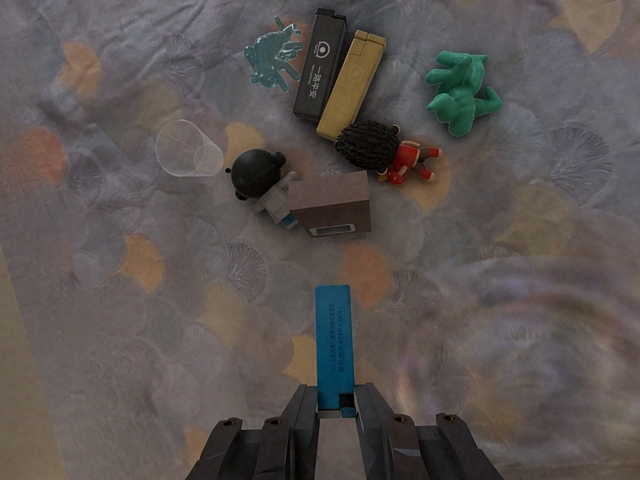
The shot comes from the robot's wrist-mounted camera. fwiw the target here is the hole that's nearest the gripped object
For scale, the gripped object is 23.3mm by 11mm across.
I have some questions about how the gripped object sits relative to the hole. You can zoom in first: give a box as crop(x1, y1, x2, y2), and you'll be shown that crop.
crop(200, 150, 500, 450)
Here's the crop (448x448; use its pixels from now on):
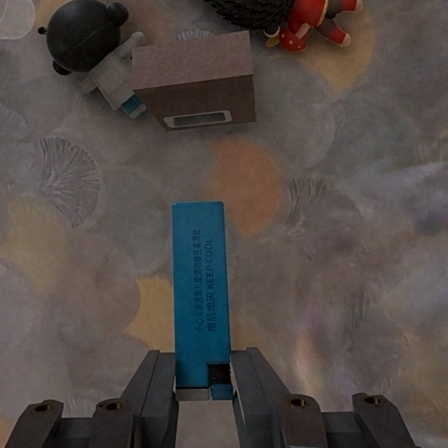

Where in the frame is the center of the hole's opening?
[198, 119]

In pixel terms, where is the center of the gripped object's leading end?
[197, 202]

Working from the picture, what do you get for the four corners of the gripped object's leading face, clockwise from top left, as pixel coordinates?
[171, 202], [224, 200], [222, 201], [172, 203]

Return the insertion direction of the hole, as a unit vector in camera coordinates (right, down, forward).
[-0.04, -0.95, 0.30]

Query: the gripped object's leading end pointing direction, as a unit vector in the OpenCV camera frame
[-0.03, -0.98, 0.21]

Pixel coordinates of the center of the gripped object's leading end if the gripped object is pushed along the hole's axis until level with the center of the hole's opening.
[193, 128]

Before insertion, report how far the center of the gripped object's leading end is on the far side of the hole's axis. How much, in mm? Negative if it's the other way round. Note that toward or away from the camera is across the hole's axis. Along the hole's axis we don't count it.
+11.9

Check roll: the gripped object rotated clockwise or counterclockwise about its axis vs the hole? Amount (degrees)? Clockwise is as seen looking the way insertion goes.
clockwise, 9°

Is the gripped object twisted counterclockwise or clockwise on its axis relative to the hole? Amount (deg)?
clockwise, 9°

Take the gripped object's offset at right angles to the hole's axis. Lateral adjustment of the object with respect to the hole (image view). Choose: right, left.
Right

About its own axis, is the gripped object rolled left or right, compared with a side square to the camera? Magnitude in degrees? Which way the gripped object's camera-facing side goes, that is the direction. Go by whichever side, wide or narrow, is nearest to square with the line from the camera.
0°

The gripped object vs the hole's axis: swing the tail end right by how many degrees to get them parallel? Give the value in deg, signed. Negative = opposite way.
+1

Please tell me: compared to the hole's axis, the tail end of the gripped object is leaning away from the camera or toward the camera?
away

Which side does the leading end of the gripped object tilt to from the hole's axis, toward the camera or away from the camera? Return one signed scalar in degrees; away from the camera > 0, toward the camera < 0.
-5

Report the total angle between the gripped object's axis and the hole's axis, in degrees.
5°
